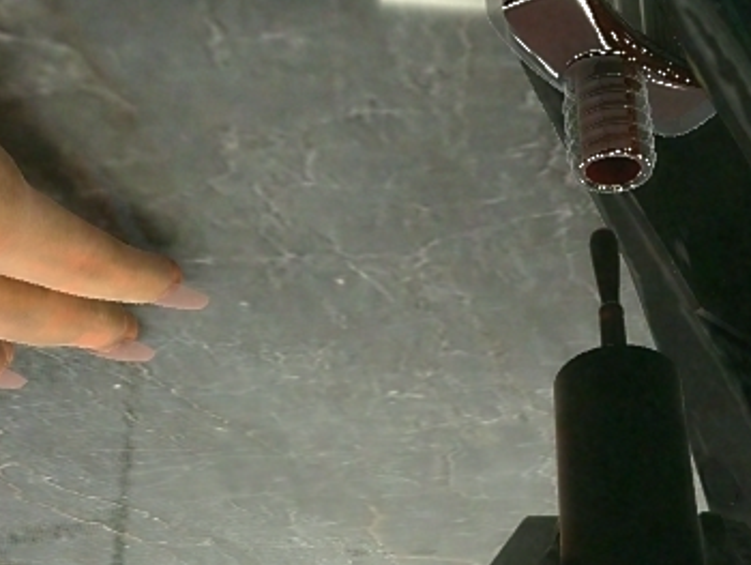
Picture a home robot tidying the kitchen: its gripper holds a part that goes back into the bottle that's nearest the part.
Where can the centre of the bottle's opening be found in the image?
x=613, y=171
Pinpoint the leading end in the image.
x=603, y=235
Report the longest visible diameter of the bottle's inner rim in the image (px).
55 px
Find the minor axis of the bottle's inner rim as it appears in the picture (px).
29 px
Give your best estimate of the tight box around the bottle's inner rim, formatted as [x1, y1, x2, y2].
[585, 156, 640, 185]
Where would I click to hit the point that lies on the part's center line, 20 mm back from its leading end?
x=613, y=352
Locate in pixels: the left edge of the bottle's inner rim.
x=585, y=173
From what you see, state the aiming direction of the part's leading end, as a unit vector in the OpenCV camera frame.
[-0.09, -0.78, 0.62]
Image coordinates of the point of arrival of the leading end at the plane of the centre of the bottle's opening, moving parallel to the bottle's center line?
x=599, y=173
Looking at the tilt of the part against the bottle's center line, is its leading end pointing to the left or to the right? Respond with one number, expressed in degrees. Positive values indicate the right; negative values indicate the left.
-1
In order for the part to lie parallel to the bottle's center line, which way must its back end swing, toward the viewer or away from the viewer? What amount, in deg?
Away, 18°
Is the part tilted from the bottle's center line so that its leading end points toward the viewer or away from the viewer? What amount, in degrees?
Away, 18°
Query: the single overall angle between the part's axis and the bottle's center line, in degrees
18°
